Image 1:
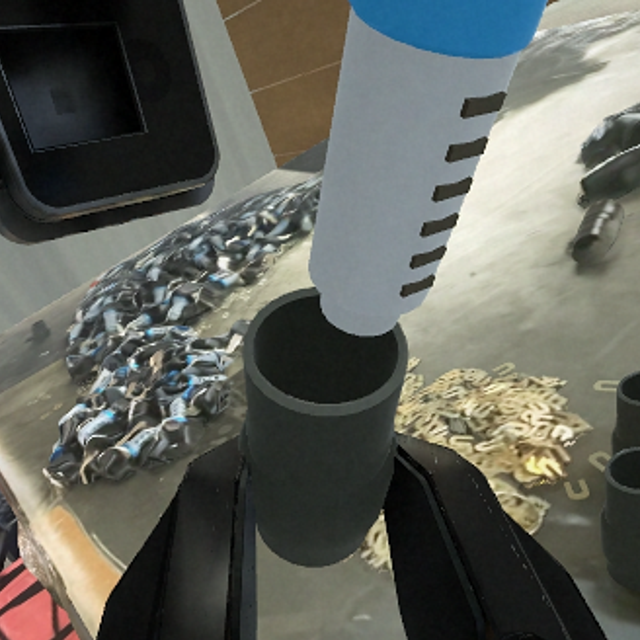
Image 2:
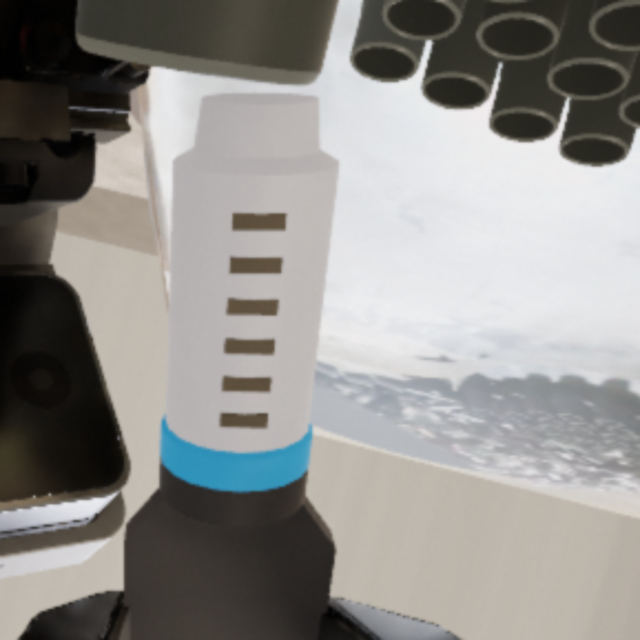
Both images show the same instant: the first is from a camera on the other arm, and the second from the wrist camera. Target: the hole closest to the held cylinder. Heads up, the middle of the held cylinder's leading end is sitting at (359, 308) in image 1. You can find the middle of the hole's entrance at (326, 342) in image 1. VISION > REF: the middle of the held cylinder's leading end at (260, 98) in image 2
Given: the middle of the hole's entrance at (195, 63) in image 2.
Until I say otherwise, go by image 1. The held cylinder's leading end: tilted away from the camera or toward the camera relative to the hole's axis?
Toward
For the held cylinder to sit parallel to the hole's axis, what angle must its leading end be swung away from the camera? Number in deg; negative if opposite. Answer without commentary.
5
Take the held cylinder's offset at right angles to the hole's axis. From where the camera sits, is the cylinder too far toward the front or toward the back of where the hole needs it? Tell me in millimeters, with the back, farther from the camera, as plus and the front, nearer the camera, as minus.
+4.6 mm
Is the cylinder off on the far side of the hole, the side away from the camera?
Yes
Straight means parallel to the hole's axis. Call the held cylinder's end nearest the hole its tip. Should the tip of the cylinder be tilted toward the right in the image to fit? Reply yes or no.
yes
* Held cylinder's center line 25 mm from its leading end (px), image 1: (419, 87)
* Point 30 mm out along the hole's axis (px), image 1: (348, 78)
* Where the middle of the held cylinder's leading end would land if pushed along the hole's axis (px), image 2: (264, 74)
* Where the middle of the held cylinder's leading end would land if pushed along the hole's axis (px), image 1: (358, 319)
